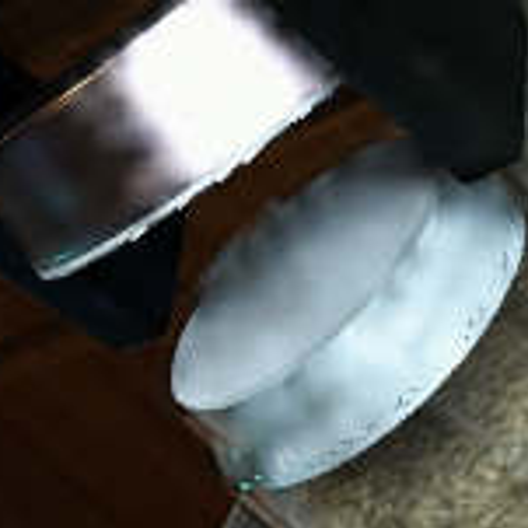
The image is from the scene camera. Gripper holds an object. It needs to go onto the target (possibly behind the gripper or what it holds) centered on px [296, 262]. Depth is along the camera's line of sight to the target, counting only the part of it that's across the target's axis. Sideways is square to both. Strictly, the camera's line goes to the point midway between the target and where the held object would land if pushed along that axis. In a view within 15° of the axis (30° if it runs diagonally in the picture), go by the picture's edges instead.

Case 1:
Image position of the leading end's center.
(219, 148)

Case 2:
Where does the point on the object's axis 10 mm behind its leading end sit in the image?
(160, 66)

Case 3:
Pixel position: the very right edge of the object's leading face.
(399, 16)

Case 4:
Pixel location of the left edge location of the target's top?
(153, 403)

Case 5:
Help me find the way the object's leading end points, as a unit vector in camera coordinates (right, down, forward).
[0.57, 0.76, 0.30]

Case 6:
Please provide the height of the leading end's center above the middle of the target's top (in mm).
11

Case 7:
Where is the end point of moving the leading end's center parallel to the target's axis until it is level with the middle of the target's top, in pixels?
(293, 225)

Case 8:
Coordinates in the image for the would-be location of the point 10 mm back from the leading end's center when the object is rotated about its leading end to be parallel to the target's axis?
(151, 77)

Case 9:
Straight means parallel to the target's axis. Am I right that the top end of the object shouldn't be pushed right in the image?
Yes

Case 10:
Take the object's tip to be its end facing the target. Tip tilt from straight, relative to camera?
10.8° toward the camera.

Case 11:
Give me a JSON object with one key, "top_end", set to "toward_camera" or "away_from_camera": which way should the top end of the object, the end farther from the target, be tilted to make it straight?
{"top_end": "toward_camera"}

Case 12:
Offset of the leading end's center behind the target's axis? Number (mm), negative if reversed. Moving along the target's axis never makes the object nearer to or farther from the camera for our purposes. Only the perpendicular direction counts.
8

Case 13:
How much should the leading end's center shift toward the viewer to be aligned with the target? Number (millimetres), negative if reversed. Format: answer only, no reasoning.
8
